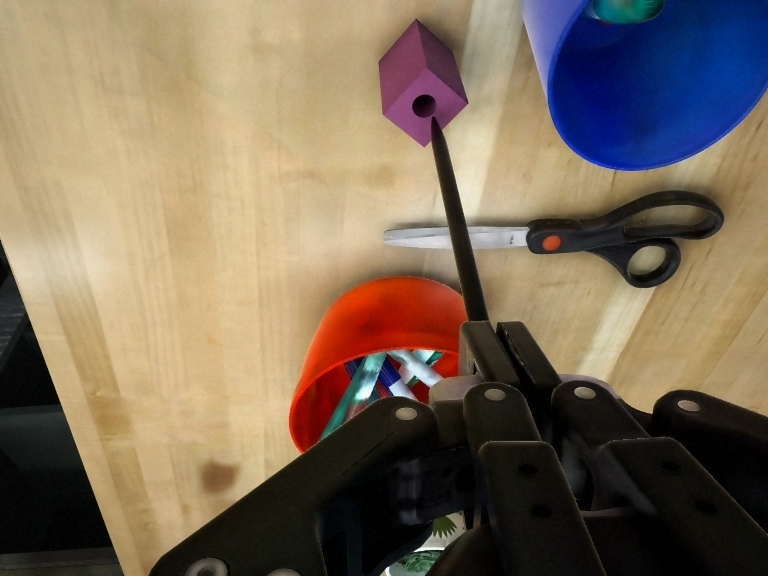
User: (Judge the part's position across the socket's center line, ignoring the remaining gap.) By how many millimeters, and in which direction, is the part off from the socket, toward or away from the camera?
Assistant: 6.0 mm away from the camera
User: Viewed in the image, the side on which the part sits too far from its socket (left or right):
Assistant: Right
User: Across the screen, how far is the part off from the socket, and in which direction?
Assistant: 2.8 mm to the right
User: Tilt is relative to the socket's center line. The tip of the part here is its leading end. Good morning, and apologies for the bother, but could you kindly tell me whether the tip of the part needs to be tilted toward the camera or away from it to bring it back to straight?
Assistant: Away
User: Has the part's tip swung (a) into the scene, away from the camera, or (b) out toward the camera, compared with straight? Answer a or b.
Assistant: b
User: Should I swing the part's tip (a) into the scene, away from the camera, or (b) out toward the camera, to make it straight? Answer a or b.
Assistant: a
